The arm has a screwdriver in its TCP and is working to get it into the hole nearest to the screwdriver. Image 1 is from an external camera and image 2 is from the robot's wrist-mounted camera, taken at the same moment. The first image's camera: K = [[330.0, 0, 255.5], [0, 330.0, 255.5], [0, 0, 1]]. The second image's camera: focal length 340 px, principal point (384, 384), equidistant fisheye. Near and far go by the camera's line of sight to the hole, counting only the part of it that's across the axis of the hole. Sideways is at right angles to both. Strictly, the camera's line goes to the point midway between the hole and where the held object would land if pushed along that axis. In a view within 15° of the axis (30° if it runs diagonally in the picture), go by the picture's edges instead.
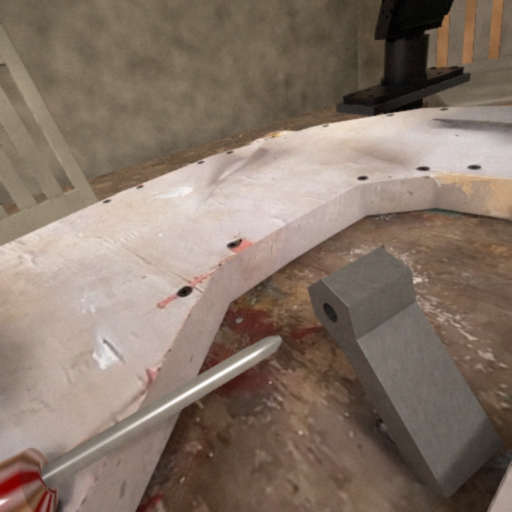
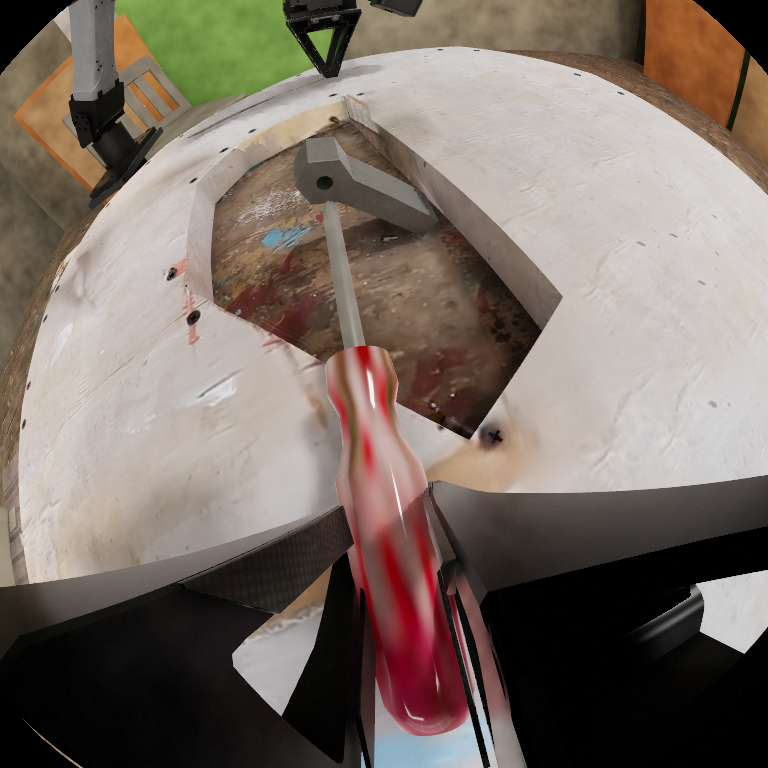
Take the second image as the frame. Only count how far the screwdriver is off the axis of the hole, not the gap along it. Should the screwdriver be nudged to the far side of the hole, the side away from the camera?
Yes
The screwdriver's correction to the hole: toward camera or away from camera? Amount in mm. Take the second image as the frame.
Away from camera, 2.6 mm.
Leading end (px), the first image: (280, 338)
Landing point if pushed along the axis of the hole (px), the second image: (324, 178)
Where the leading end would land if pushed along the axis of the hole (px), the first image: (331, 308)
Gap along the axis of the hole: 20.8 mm
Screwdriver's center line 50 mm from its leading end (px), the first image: (131, 427)
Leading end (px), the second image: (328, 202)
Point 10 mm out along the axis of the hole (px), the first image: (307, 326)
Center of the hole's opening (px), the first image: (330, 312)
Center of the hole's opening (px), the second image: (324, 183)
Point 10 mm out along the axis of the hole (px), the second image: (326, 194)
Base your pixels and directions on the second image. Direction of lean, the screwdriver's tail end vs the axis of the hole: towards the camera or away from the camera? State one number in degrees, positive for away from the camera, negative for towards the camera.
1
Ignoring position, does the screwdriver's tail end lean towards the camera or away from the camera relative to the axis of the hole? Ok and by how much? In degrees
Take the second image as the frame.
Away, 1°
